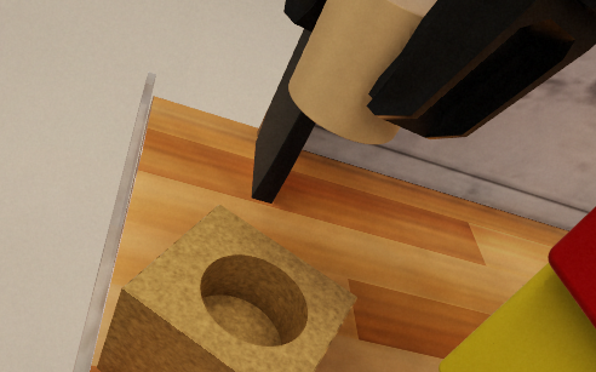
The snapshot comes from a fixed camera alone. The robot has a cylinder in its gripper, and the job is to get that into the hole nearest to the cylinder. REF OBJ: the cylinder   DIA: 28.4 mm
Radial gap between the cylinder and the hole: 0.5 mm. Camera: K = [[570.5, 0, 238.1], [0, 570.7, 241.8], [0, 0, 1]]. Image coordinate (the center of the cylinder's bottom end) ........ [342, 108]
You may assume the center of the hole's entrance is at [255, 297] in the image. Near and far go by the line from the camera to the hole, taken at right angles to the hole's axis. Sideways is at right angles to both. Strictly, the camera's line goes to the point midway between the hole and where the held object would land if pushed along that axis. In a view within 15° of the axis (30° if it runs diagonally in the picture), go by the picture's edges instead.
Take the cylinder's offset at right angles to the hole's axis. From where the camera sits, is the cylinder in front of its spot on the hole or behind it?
behind
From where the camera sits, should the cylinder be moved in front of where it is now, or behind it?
in front
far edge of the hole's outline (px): [273, 264]
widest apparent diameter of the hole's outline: 115 px
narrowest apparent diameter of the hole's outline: 82 px
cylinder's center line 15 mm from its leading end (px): [372, 52]
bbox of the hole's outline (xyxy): [200, 254, 307, 346]
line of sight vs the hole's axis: 45°
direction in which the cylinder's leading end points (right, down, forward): [-0.34, 0.68, 0.65]
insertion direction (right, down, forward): [-0.33, 0.68, 0.66]
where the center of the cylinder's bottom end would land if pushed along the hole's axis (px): [273, 234]
